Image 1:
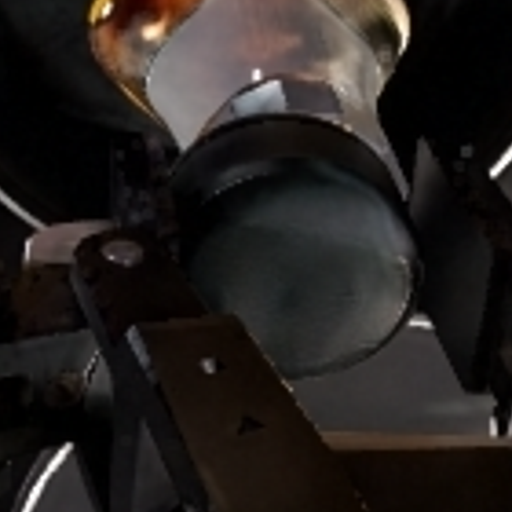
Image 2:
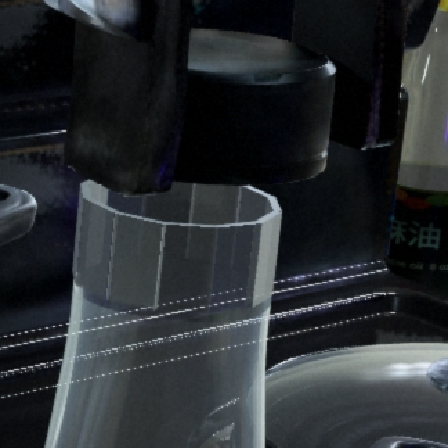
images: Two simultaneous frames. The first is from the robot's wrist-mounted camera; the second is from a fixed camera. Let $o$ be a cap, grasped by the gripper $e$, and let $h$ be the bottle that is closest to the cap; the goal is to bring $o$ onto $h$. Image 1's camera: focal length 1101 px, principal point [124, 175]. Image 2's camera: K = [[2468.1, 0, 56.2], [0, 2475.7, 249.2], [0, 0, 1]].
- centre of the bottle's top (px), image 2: [180, 197]

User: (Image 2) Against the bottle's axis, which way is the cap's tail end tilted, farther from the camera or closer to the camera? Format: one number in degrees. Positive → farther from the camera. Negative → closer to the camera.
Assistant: -0.1
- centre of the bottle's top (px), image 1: [302, 206]
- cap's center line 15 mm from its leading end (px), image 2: [214, 76]

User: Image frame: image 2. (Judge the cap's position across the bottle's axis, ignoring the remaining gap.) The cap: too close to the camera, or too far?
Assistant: Too far
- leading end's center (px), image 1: [279, 219]
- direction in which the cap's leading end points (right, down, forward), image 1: [0.01, -0.43, 0.90]
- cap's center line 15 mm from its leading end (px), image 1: [291, 266]
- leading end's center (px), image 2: [206, 162]
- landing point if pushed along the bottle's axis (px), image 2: [202, 195]
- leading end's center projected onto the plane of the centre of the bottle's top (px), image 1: [275, 203]
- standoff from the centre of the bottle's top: 5.9 mm

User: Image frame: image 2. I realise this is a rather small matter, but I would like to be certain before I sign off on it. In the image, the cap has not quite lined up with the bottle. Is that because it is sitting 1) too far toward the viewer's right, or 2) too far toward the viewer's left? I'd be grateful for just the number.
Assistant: 1

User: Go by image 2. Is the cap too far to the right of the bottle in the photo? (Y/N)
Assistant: Y

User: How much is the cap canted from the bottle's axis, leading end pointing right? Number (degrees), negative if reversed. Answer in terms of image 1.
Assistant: -0.4
